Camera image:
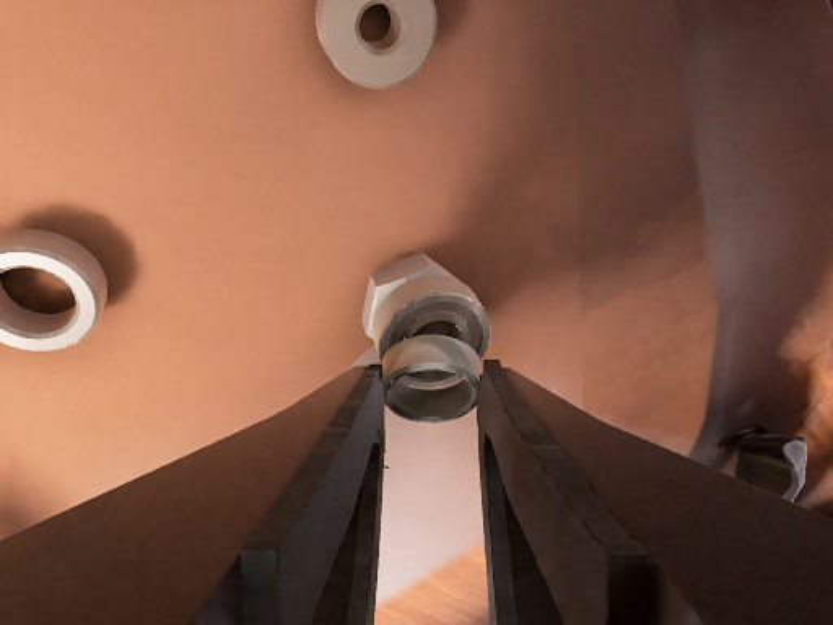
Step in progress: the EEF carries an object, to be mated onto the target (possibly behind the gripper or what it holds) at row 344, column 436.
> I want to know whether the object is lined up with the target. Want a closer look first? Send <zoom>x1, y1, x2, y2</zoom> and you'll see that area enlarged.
<zoom>310, 190, 590, 470</zoom>
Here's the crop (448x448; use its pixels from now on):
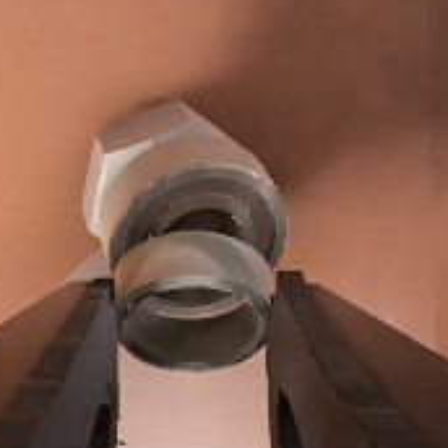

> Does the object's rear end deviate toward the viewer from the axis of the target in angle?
no

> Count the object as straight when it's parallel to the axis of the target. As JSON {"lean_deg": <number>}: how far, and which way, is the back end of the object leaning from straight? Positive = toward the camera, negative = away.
{"lean_deg": -10}

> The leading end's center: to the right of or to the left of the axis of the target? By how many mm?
left, 2.4 mm

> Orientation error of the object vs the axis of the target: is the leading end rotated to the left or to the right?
right
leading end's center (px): [192, 278]
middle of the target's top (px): [201, 245]
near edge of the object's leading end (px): [166, 229]
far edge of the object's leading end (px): [214, 322]
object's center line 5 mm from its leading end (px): [192, 315]
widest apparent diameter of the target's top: 187 px
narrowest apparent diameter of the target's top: 147 px
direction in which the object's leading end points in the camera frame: [0.00, -0.73, 0.68]
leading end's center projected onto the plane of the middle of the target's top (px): [183, 256]
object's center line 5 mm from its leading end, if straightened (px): [203, 306]
